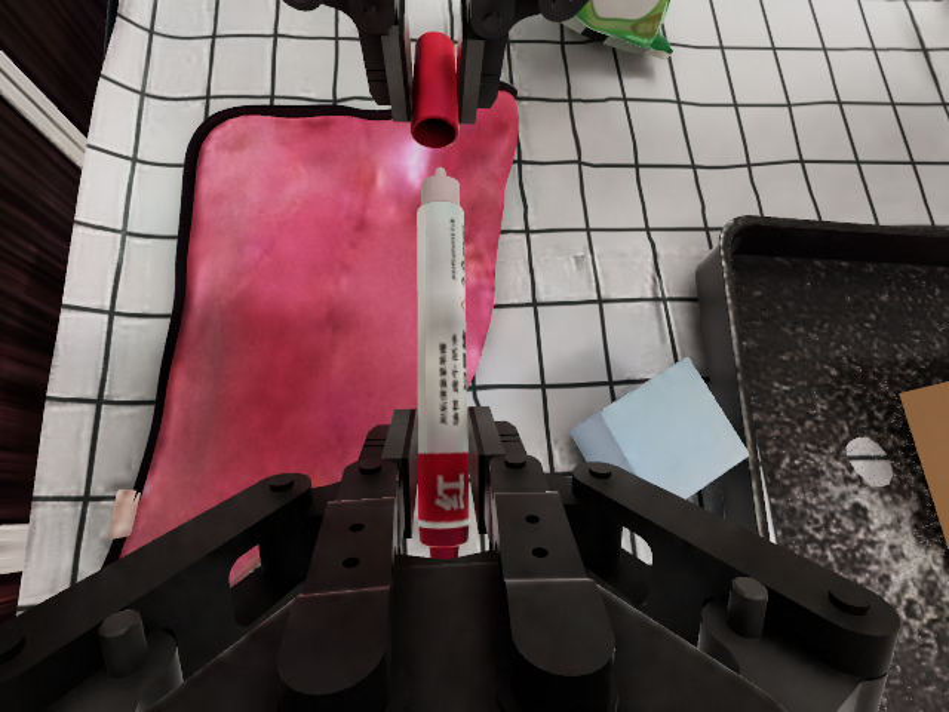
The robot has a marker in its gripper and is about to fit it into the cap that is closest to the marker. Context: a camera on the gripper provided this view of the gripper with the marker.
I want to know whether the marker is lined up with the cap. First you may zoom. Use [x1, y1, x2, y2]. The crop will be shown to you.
[310, 80, 520, 290]
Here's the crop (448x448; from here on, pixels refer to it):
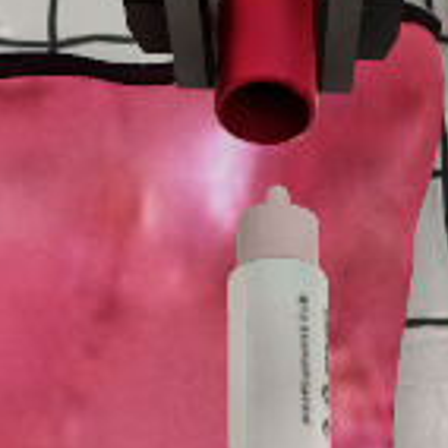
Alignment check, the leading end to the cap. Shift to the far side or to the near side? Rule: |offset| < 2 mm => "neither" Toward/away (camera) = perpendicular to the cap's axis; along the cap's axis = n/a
neither
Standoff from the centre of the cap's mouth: 13.4 mm
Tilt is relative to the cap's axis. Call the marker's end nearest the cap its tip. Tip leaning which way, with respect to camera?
Toward the camera.
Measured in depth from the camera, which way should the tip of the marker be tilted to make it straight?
Away from the camera
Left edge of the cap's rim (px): (221, 111)
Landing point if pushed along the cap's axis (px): (276, 114)
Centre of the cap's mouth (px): (265, 113)
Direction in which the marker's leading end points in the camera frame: [-0.02, -0.99, 0.16]
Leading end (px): (277, 186)
